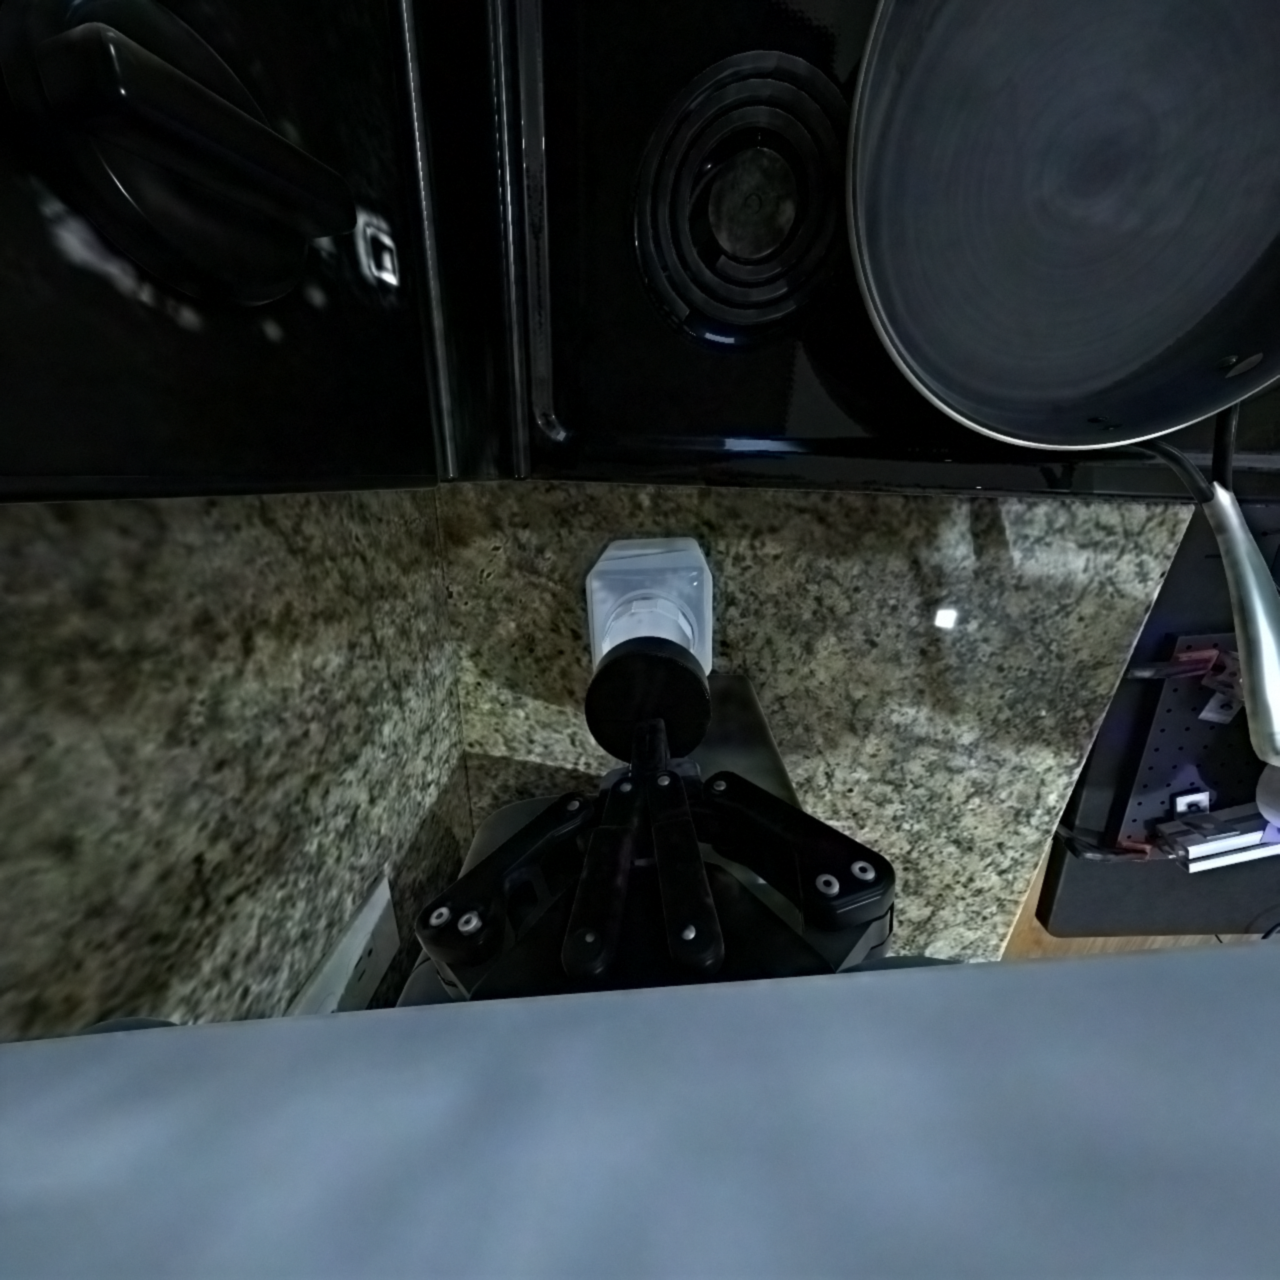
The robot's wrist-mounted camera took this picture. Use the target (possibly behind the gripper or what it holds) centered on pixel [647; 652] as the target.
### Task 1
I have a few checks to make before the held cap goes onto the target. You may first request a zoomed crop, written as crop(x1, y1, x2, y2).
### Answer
crop(560, 560, 780, 780)
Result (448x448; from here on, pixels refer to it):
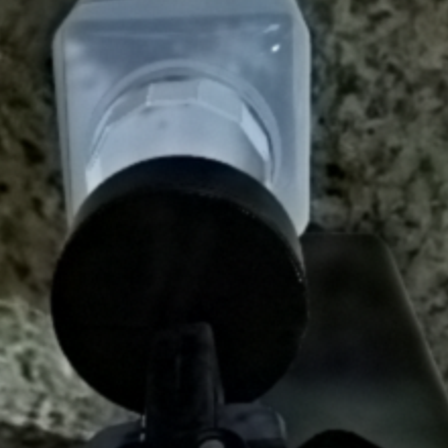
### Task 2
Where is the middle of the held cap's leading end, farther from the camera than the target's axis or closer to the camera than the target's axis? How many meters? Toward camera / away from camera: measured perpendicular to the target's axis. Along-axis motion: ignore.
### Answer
Farther, 0.0070 m
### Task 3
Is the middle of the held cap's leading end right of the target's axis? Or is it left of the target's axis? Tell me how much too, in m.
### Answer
Right, 0.0025 m
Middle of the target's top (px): (179, 187)
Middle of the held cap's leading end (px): (182, 266)
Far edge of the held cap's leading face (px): (172, 369)
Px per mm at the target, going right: 3.9
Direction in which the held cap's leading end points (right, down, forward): [0.07, -0.34, 0.94]
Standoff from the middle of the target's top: 0.0310 m
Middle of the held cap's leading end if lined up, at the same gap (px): (173, 238)
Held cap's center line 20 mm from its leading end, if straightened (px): (179, 308)
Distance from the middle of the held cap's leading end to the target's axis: 0.0075 m
